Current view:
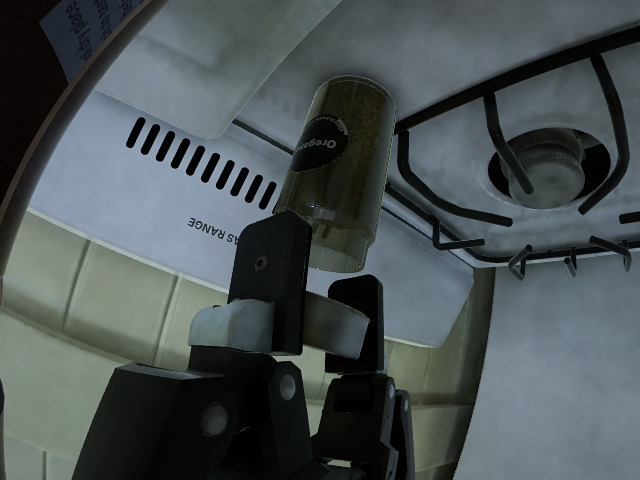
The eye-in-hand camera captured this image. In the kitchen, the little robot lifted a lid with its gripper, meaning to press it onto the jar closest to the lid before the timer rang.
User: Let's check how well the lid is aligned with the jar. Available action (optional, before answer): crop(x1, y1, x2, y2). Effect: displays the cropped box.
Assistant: crop(190, 160, 420, 390)
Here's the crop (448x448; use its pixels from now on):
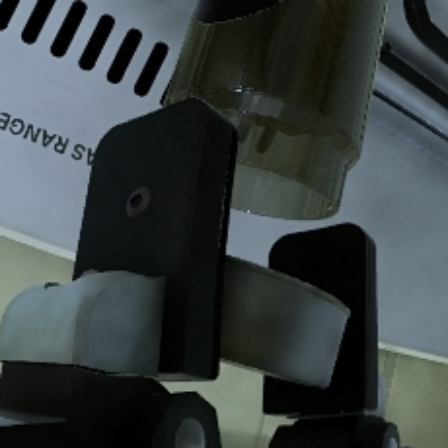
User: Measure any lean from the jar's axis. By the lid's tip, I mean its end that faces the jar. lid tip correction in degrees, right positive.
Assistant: -3
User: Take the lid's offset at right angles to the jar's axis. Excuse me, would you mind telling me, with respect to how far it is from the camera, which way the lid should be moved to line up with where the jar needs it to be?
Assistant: Farther from the camera
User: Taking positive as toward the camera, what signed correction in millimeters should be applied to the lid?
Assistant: -21 mm
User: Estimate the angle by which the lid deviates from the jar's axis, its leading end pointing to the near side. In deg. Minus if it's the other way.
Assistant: -3
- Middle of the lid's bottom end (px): (221, 277)
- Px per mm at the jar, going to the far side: 1.2
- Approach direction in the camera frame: [0.24, -0.92, 0.31]
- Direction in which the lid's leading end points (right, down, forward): [0.28, -0.89, 0.35]
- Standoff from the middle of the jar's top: 21 mm
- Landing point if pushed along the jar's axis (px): (250, 163)
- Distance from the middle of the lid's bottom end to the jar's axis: 21 mm
